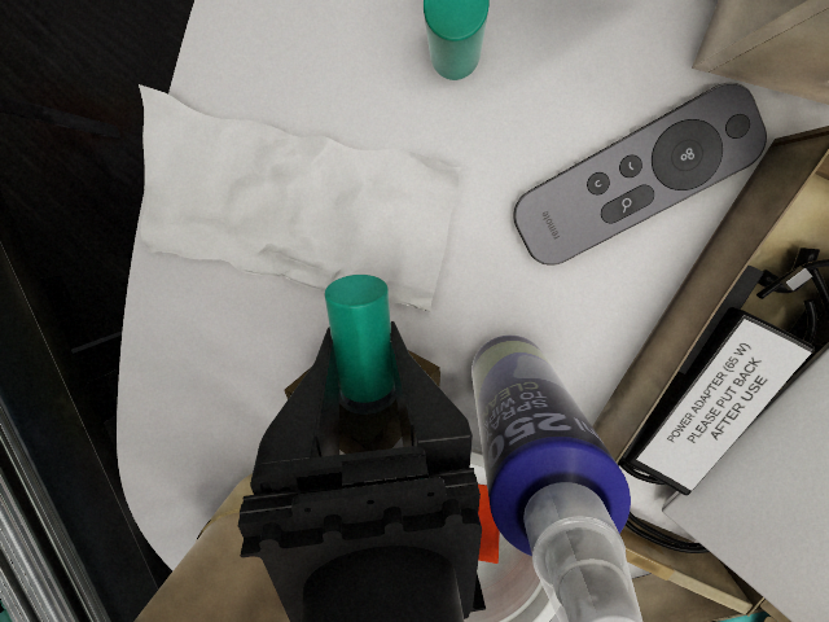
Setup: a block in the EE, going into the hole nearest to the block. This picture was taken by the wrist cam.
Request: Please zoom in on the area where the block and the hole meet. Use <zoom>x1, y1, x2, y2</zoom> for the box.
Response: <zoom>280, 270, 470, 460</zoom>
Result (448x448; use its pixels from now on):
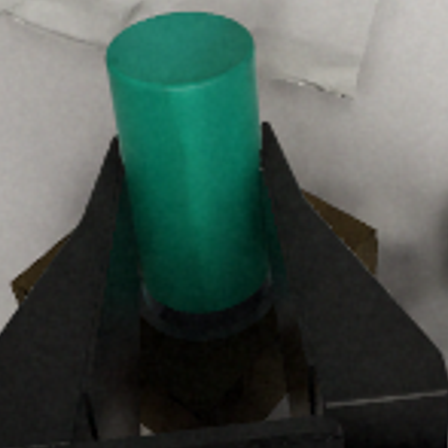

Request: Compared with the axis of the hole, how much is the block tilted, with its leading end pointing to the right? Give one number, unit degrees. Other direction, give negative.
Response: -1

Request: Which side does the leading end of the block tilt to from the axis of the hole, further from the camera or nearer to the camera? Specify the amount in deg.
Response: 8° nearer

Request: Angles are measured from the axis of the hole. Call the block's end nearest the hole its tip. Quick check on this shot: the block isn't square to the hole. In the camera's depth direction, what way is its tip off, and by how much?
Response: Toward the camera, 8°
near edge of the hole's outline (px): [215, 330]
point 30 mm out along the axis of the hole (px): [193, 189]
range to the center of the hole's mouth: 23.6 cm
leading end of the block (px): [206, 267]
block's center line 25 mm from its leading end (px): [195, 183]
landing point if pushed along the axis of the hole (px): [207, 277]
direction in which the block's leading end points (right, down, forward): [0.03, 0.83, 0.56]
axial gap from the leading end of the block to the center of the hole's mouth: 3.7 mm
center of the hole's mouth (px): [207, 276]
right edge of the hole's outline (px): [271, 264]
